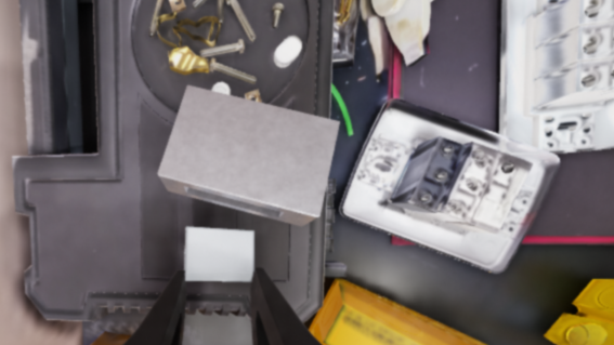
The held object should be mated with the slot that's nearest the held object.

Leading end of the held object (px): (220, 229)
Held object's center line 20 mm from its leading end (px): (219, 280)
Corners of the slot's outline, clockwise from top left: (183, 186), (284, 212), (278, 217), (186, 193)
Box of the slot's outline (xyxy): [183, 186, 284, 217]
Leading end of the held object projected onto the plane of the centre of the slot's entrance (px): (224, 215)
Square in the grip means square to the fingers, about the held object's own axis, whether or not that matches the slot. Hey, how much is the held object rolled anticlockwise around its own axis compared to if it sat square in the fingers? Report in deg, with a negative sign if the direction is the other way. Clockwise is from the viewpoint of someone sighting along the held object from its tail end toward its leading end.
-13
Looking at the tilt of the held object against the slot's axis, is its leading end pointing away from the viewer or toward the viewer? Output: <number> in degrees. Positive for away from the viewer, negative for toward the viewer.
-1
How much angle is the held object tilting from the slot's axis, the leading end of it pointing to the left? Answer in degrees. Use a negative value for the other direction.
14
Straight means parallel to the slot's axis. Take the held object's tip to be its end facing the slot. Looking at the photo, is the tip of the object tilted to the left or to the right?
To the left.
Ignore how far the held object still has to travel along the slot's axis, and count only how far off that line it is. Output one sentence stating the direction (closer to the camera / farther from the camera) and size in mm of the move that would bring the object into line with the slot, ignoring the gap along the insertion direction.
Move it 21 mm closer to the camera.
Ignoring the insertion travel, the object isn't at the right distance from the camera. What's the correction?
Bring it closer to the camera.
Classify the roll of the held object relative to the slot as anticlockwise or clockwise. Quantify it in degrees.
Clockwise, 14°
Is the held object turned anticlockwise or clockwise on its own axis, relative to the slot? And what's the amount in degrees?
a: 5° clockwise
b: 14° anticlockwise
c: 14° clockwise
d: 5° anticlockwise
c
